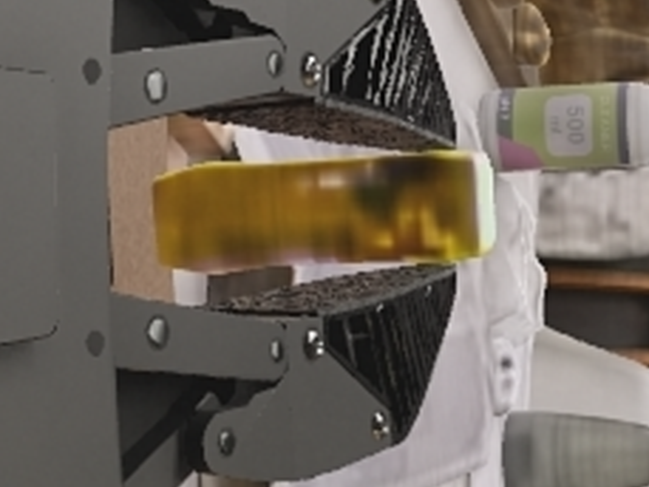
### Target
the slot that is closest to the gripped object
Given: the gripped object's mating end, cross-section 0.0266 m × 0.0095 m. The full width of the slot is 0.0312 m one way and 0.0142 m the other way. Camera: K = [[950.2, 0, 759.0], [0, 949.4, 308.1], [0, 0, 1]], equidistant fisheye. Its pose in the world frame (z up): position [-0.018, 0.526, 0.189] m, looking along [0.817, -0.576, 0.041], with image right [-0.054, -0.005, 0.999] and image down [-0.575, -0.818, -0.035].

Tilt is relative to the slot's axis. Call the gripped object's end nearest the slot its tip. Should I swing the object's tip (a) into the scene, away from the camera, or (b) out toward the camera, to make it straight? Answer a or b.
b

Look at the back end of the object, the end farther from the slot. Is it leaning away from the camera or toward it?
Toward it

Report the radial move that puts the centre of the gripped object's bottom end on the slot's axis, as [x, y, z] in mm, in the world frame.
[-1.7, 0.2, 0.0]

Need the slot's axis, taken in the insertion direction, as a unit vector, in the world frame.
[0.00, 0.00, -1.00]

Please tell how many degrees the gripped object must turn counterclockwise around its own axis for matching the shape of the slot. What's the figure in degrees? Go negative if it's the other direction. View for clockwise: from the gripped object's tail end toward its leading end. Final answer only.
-4

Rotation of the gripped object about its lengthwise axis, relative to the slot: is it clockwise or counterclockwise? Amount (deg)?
Counterclockwise, 4 degrees

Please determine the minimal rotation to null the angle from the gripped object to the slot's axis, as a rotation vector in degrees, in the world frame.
[5, 10, 0]

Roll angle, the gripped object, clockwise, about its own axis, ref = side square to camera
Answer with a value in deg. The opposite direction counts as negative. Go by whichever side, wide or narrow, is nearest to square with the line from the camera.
-4

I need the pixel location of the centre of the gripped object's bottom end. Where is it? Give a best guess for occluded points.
(162, 221)

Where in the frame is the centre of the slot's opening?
(95, 230)

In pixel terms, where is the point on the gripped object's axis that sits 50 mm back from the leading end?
(318, 211)

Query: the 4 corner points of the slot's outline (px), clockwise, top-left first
(76, 168), (108, 169), (114, 288), (83, 293)

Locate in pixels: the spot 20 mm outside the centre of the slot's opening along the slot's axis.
(155, 224)

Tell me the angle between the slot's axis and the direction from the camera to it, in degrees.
53 degrees

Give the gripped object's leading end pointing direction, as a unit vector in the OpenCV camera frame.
[-0.99, 0.00, 0.14]

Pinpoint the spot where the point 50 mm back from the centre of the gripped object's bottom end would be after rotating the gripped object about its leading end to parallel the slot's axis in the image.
(337, 208)

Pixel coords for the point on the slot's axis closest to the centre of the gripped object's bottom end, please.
(159, 224)

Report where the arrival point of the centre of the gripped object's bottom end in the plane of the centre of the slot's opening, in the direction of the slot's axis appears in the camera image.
(98, 227)
